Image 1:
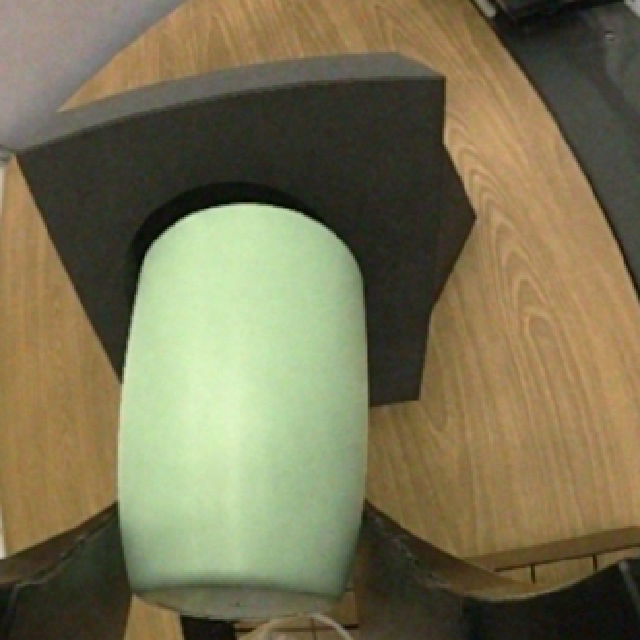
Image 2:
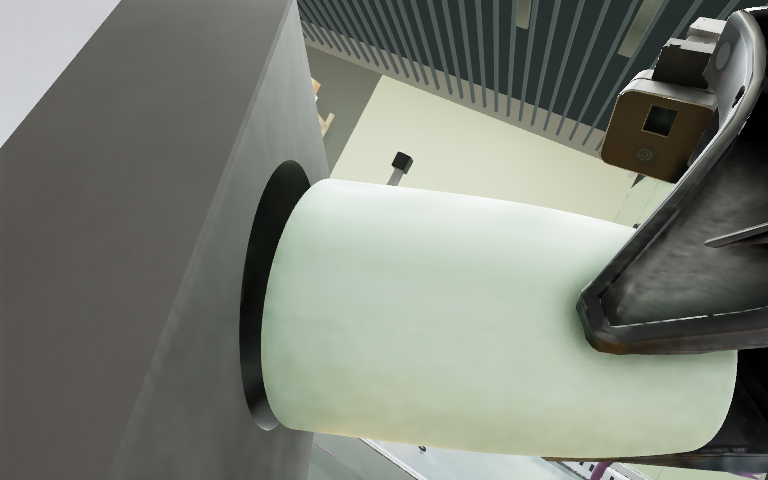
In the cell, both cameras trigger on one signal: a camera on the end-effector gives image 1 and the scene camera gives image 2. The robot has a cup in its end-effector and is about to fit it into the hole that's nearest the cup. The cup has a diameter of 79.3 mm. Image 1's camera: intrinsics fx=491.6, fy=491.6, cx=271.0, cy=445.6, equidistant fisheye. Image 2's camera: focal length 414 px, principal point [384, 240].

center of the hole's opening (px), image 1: [232, 284]
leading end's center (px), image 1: [250, 296]
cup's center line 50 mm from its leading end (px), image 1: [243, 416]
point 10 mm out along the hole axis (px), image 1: [234, 300]
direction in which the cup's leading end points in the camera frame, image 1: [0.01, -0.88, 0.48]
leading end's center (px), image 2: [322, 298]
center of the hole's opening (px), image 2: [290, 289]
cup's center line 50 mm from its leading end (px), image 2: [477, 318]
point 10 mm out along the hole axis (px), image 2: [321, 290]
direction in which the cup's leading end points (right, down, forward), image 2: [-0.97, -0.08, 0.23]
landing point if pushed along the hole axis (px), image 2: [294, 297]
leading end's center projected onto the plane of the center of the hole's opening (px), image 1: [248, 281]
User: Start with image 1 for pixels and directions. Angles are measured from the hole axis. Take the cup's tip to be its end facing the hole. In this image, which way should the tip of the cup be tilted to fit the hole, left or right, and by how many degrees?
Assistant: Left, 7 degrees
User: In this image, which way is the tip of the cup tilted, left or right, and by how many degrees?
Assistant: Right, 7 degrees
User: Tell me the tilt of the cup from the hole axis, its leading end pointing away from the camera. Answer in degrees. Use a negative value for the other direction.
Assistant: -8
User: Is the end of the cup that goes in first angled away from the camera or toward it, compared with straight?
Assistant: toward
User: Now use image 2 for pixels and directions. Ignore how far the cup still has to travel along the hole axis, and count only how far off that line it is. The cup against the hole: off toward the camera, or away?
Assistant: away
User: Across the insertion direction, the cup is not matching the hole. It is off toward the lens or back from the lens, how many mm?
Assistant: Back from the lens, 5.2 mm.
